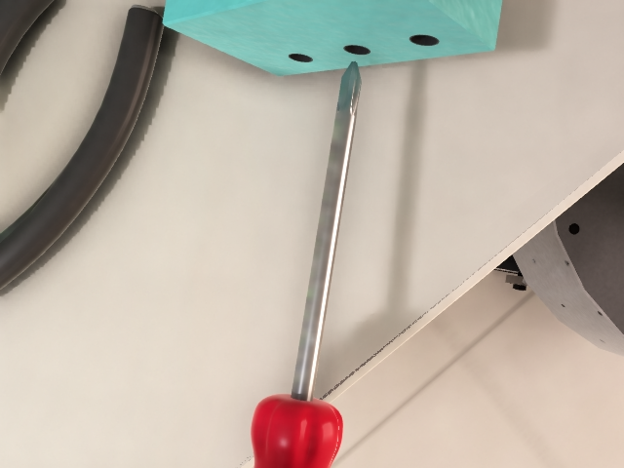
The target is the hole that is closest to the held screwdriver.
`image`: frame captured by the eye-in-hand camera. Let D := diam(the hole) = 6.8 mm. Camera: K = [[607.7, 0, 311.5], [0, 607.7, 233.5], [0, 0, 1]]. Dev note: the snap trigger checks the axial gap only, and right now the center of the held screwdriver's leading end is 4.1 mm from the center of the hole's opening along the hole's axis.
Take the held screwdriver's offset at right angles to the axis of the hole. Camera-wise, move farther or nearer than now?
Farther
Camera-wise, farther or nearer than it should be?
Nearer
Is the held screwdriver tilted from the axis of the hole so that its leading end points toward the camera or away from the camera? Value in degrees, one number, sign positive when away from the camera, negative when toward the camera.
5
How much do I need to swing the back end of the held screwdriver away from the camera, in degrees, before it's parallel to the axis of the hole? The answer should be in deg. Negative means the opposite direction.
5
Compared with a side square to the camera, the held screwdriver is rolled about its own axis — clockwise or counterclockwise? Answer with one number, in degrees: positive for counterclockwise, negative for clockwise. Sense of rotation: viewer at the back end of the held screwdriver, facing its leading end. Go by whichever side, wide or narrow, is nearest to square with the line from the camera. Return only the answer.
30
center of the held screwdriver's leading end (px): (354, 62)
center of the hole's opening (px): (356, 49)
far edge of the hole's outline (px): (356, 53)
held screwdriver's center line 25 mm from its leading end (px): (340, 149)
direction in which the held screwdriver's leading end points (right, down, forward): [0.16, -0.98, 0.12]
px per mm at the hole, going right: 3.6
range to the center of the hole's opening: 17.8 cm
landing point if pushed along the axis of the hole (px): (356, 47)
